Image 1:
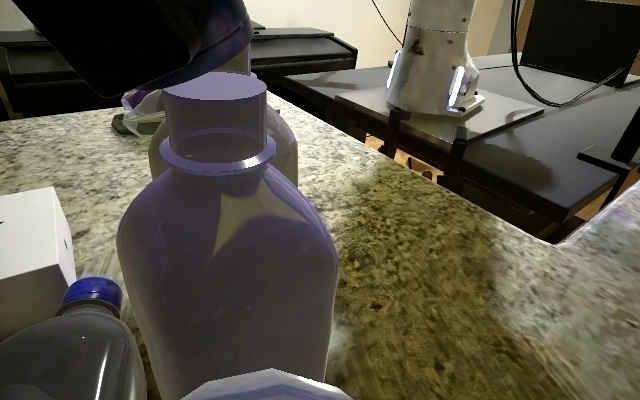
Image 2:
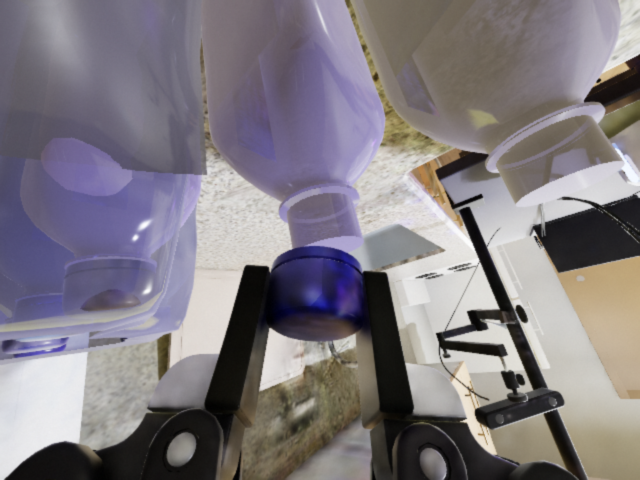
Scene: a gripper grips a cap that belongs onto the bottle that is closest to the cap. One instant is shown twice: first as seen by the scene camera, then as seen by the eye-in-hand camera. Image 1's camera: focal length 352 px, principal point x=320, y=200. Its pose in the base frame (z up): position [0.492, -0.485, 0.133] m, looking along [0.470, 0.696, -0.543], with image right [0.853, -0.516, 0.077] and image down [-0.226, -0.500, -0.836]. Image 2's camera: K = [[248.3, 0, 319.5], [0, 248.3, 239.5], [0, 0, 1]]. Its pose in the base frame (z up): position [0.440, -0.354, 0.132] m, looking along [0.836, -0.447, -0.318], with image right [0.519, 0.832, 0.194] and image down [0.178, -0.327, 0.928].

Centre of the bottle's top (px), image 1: x=215, y=84
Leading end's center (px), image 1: x=191, y=54
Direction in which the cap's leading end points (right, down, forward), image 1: [0.26, 0.68, 0.69]
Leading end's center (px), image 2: x=316, y=272
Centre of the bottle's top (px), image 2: x=329, y=249
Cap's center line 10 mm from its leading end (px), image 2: x=315, y=300
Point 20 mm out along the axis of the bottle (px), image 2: x=341, y=305
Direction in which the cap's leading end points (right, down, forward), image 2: [0.03, -0.78, 0.62]
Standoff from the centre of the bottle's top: 8.1 mm
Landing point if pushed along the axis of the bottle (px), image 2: x=312, y=250
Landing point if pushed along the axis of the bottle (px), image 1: x=195, y=89
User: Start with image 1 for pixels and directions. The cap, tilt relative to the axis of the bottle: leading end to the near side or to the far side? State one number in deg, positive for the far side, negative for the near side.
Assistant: 6
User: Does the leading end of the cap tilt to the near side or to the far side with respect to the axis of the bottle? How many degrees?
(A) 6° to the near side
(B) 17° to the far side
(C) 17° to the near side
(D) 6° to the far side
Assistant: D
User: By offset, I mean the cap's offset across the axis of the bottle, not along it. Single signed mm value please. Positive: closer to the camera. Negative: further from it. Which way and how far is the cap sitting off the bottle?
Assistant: 4.8
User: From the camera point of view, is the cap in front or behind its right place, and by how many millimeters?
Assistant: In front, 4.8 mm
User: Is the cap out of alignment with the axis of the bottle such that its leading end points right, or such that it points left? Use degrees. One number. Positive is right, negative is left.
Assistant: 22
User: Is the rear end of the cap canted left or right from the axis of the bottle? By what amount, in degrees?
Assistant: 22° left
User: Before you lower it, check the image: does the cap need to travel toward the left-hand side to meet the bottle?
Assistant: No
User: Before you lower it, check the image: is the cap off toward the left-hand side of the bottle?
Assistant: Yes
